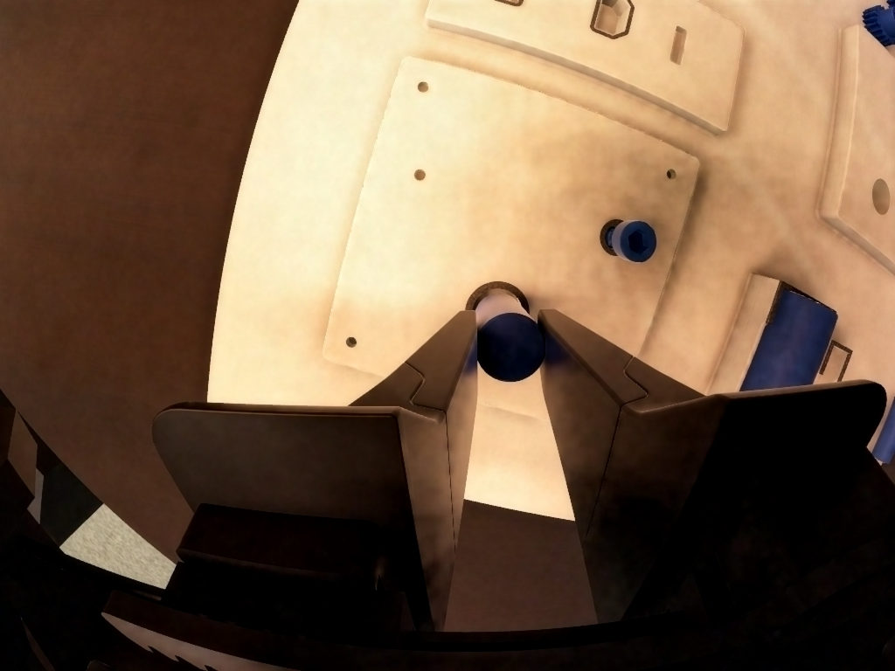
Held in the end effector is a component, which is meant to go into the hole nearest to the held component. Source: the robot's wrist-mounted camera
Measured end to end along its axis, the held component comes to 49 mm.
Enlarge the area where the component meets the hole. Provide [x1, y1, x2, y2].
[400, 270, 550, 420]
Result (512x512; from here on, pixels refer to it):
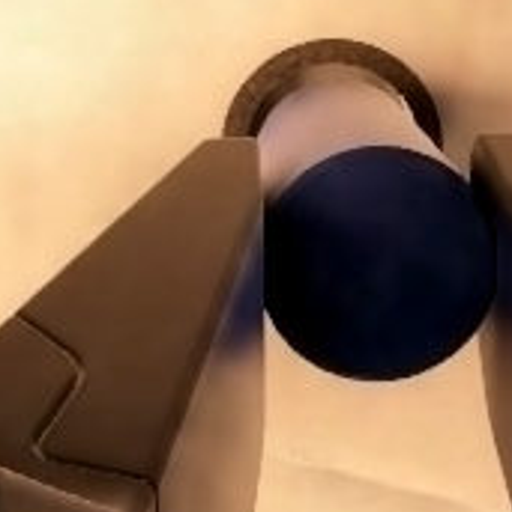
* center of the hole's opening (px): (332, 148)
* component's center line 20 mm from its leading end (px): (351, 193)
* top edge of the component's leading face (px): (339, 77)
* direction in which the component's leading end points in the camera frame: [0.05, -0.18, 0.98]
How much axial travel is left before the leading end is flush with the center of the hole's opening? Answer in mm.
Unclear from nearly end-on: roughly 0 to 13 mm. A look from the side would help.
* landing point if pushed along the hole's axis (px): (334, 153)
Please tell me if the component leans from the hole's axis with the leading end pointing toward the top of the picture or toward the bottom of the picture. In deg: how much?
4 deg down
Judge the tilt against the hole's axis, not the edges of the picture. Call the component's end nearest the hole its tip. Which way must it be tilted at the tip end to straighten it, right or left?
left
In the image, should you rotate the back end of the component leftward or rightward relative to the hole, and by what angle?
Rightward, 3°
